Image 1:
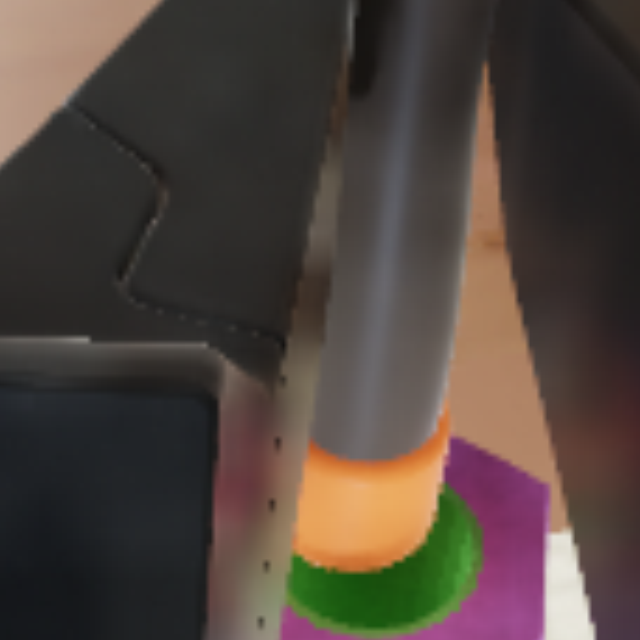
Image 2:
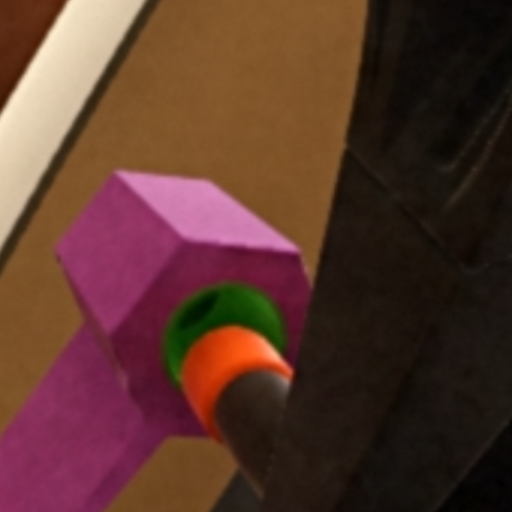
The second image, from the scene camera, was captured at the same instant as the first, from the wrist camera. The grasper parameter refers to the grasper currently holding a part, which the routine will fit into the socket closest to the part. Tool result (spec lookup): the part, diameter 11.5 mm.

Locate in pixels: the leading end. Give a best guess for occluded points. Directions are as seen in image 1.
x=350, y=516
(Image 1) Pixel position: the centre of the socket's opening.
x=372, y=547
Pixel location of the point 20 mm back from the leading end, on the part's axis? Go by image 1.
x=377, y=333
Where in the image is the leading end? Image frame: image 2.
x=225, y=368
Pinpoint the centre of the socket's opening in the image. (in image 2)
x=225, y=344
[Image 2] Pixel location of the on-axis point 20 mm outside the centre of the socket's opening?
x=280, y=407
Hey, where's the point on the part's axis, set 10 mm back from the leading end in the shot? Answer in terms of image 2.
x=249, y=401
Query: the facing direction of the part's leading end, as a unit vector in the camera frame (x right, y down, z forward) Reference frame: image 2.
[-0.22, -0.40, 0.89]
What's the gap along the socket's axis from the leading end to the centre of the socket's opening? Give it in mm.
0.4 mm
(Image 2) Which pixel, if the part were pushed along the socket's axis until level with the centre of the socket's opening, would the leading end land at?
x=224, y=367
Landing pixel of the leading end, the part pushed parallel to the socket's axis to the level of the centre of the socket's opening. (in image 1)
x=350, y=519
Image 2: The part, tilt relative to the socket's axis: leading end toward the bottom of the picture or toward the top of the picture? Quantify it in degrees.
1 degree up
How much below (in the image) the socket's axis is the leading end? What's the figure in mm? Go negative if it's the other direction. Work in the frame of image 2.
2.9
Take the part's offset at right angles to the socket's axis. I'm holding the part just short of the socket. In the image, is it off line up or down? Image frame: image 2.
down
